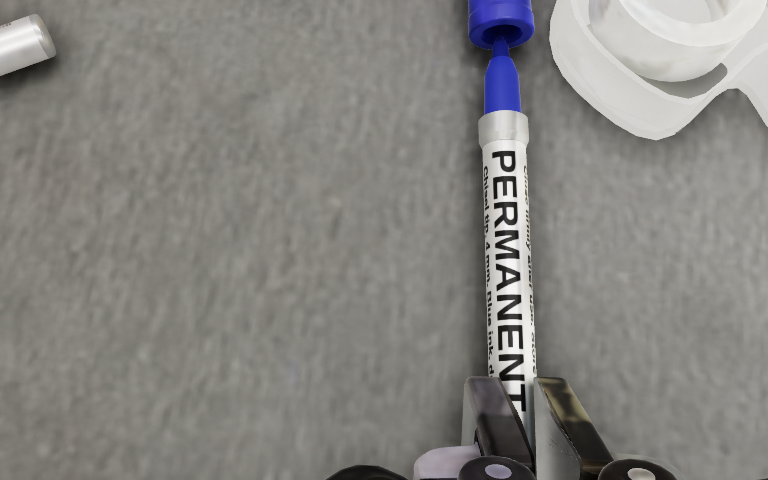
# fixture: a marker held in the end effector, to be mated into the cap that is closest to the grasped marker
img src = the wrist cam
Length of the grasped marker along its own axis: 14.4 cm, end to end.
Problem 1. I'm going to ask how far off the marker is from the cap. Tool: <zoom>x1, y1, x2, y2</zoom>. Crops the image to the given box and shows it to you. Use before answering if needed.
<zoom>430, 10, 580, 160</zoom>
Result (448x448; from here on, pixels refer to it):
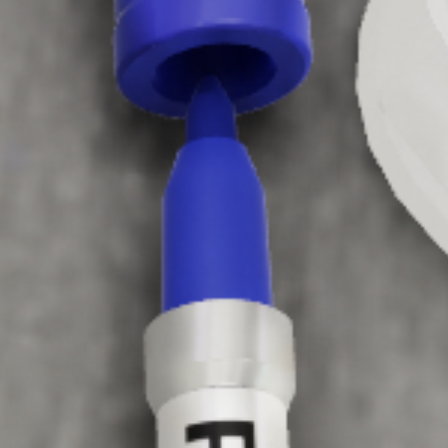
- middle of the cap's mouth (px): (213, 75)
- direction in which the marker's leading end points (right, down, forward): [0.01, -0.95, 0.32]
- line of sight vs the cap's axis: 62°
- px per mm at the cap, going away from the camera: 5.9
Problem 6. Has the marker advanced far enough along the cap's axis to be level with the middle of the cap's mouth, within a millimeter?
yes
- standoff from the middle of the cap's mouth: 0.04 cm
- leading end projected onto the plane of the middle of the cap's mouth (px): (208, 75)
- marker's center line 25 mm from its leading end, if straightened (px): (229, 366)
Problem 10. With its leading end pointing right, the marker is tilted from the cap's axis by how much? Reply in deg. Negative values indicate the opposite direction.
2
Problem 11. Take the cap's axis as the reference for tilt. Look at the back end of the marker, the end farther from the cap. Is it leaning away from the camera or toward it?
Toward it
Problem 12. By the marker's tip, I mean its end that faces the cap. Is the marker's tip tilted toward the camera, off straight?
No.
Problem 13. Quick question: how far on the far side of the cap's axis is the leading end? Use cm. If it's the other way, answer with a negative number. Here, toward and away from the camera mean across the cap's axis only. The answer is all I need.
-0.02
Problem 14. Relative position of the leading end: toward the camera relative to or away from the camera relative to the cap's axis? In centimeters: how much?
toward, 0.02 cm
